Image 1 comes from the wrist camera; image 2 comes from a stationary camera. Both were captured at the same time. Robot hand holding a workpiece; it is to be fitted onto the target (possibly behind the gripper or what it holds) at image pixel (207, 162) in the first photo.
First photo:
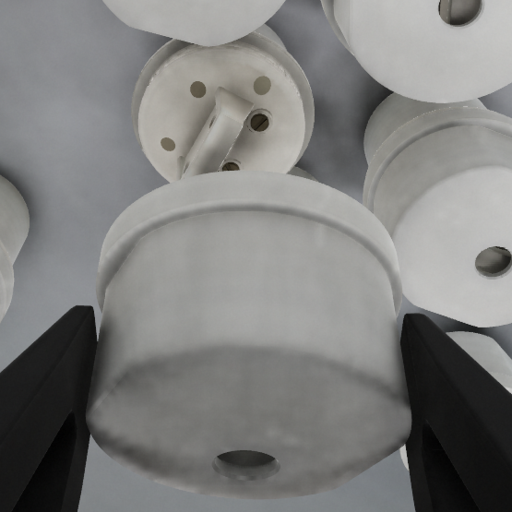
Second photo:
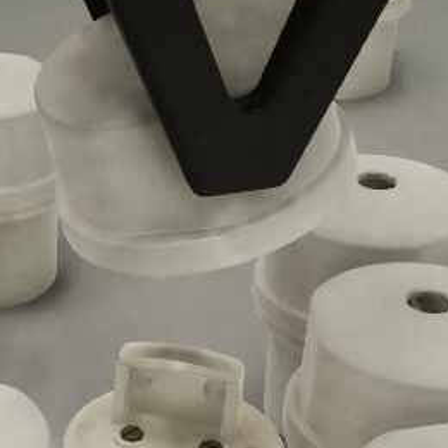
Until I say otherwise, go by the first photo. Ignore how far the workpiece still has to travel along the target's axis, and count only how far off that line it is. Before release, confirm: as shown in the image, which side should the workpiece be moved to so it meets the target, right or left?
Left
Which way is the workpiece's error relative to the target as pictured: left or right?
Right
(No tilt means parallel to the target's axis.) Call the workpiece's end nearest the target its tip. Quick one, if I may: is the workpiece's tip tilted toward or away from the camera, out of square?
Toward
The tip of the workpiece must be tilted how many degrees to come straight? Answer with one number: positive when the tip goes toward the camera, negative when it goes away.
-16°
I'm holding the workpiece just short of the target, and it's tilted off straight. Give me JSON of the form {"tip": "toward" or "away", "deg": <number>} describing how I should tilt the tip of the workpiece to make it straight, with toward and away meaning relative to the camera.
{"tip": "away", "deg": 16}
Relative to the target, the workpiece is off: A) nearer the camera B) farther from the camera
A
